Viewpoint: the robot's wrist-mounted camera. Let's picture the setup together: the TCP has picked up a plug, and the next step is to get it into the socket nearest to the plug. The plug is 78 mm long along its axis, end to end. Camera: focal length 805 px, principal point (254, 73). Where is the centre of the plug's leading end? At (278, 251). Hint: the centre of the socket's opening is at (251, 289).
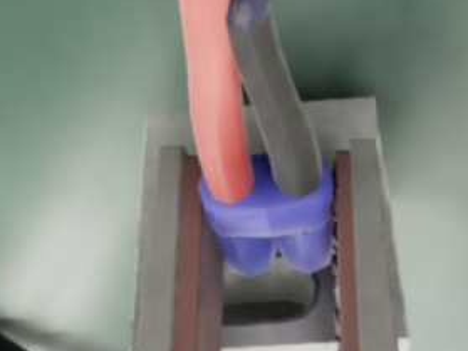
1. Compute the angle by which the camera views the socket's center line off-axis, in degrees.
24°

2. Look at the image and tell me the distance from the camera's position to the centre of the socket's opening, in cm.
13.0 cm

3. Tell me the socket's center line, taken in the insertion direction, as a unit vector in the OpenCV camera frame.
[0.08, 0.61, 0.79]

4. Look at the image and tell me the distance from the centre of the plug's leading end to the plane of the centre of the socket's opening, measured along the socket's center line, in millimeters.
1.3 mm

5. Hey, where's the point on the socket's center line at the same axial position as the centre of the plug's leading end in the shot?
(251, 285)

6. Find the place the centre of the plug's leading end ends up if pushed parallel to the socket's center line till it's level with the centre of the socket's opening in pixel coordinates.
(279, 255)

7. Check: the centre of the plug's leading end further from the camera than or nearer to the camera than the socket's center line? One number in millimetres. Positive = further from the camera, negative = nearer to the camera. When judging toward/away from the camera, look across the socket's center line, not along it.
4.9

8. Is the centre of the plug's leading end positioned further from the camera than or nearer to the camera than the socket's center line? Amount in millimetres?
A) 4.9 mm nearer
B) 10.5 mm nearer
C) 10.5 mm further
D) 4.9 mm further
D

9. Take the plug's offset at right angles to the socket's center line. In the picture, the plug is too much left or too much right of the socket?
Too much right

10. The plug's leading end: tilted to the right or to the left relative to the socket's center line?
right

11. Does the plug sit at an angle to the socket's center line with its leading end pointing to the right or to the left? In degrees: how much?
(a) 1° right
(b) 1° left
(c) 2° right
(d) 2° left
c

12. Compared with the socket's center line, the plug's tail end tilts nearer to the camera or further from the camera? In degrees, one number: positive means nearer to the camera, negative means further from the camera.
3

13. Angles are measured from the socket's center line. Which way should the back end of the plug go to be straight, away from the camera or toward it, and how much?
Away from the camera, 3 degrees.
